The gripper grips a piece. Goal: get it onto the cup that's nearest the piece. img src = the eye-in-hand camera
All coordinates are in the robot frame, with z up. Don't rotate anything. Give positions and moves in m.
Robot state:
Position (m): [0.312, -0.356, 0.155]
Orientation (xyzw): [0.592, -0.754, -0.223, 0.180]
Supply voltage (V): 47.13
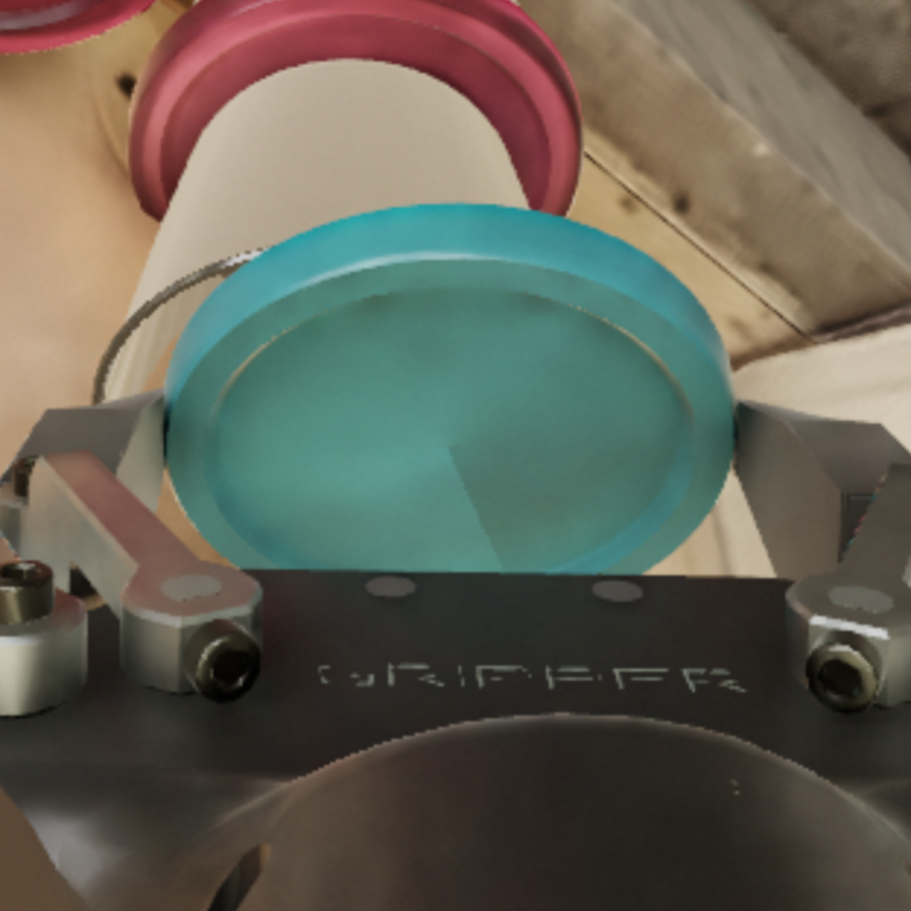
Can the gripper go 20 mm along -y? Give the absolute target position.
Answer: [0.312, -0.376, 0.155]

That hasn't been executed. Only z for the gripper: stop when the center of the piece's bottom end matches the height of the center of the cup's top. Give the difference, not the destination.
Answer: [0.000, 0.000, -0.003]

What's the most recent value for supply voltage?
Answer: 47.13 V
